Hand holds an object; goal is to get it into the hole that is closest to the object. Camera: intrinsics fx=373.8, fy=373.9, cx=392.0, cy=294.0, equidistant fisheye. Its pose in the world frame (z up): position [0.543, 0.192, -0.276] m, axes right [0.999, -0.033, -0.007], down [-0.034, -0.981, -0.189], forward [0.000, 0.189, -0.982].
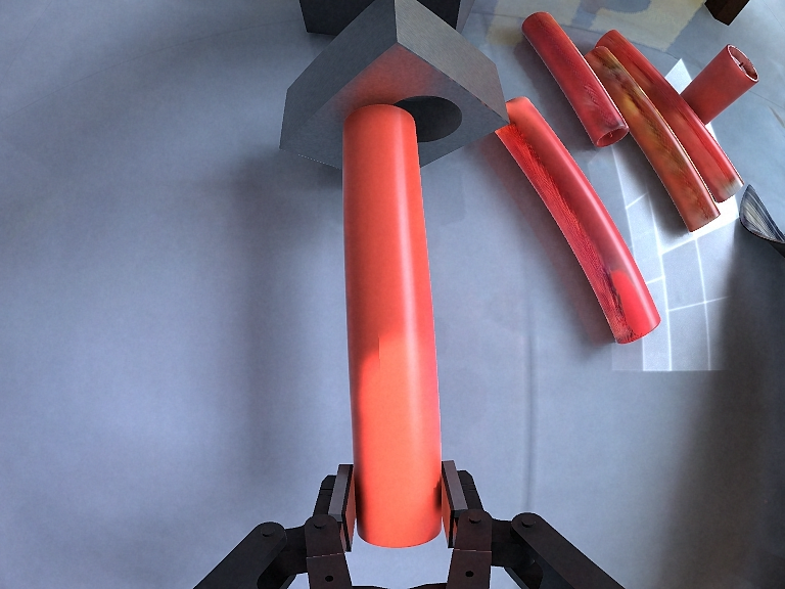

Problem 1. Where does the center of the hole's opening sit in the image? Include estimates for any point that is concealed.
(422, 120)

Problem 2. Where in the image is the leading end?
(379, 125)

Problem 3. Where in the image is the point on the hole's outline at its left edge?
(382, 122)

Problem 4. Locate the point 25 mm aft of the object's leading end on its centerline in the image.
(380, 164)

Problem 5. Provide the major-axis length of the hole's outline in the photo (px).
80

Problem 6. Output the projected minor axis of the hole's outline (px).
47

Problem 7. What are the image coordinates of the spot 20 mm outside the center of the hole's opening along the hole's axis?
(425, 150)

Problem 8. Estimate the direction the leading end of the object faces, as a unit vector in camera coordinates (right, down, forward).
[-0.04, -0.98, 0.19]

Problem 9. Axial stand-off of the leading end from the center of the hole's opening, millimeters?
3 mm

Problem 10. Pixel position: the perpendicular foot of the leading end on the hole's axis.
(422, 125)

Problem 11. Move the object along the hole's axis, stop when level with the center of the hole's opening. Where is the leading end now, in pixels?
(379, 121)

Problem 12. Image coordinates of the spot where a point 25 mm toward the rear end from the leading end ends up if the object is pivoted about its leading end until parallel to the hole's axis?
(380, 164)

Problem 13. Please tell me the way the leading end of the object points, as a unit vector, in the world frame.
[-0.01, 1.00, 0.00]

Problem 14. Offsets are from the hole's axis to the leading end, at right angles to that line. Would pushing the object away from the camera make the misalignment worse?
No

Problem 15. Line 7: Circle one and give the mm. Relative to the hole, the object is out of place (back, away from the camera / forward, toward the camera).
Forward, toward the camera, 1 mm

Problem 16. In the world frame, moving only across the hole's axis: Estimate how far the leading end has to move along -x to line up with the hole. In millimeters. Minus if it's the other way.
-23

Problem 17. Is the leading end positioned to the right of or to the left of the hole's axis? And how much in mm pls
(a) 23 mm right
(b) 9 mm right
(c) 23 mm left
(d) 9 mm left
c

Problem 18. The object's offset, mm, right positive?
-23 mm

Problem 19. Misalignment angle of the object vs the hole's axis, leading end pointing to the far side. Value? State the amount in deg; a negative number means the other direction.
+0.2

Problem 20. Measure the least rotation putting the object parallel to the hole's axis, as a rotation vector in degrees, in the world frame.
[0, 0, -1]

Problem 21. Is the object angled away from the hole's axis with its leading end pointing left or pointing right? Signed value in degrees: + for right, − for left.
-0.6

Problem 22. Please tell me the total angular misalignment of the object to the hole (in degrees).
0.7
